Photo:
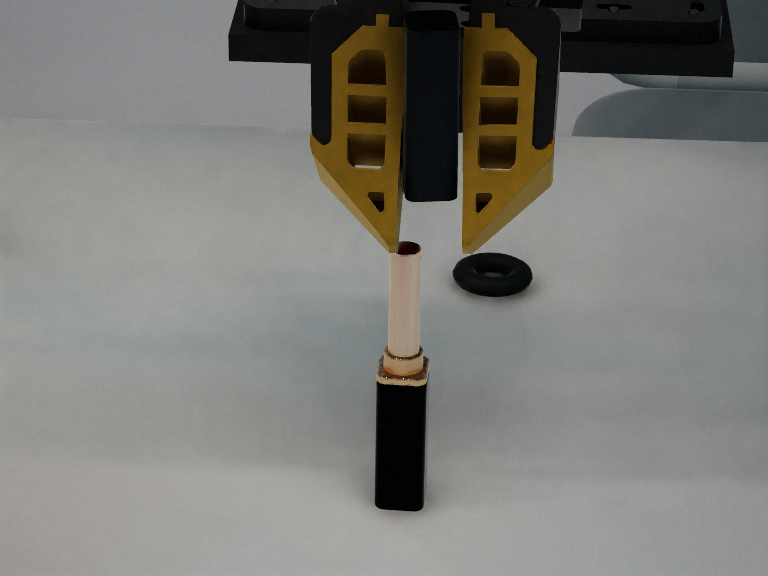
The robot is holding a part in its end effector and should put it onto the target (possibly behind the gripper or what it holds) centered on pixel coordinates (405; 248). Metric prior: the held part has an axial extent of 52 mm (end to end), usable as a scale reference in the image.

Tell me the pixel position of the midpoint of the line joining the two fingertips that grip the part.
[429, 249]

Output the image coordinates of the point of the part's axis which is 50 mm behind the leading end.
[431, 26]

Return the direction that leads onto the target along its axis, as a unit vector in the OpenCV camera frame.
[-0.01, 0.89, 0.46]

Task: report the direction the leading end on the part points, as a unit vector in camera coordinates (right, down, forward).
[0.00, 0.87, 0.48]

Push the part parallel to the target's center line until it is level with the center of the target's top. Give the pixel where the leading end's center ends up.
[428, 245]

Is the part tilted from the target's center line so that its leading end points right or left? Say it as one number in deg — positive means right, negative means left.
+1

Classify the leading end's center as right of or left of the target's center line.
Right

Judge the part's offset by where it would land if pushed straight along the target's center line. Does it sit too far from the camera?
Yes.

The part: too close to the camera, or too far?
Too far

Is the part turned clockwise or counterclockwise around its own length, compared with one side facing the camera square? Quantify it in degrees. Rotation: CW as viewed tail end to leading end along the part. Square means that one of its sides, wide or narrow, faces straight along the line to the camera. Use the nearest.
Counterclockwise, 6°

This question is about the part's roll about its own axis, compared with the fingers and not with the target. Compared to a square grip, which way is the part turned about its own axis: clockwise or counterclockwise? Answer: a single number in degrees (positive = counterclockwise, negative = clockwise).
+9

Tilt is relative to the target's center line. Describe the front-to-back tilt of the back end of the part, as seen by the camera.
Leaning toward the camera

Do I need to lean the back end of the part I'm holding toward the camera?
No.
